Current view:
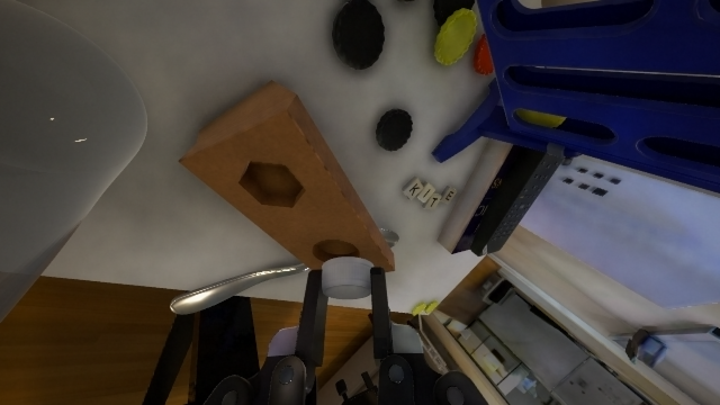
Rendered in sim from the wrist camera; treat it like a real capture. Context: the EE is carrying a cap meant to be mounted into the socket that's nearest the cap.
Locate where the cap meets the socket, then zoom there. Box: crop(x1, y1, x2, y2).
crop(290, 180, 440, 330)
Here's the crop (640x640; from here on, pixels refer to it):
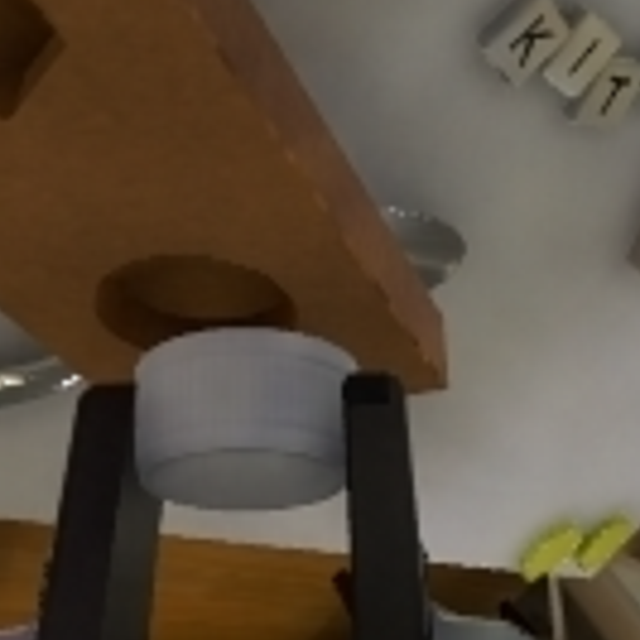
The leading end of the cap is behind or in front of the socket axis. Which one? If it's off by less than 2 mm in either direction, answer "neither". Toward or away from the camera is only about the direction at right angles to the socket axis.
In front
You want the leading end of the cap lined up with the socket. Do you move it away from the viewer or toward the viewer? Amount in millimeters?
12.9 mm away
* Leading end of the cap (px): [248, 375]
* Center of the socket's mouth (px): [195, 313]
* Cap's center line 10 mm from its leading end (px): [246, 456]
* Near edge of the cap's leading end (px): [257, 327]
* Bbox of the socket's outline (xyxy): [92, 255, 296, 362]
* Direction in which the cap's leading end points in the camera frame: [-0.01, -0.78, 0.63]
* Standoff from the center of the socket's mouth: 15.6 mm
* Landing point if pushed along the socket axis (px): [256, 270]
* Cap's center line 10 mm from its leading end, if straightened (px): [241, 453]
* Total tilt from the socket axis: 5.8°
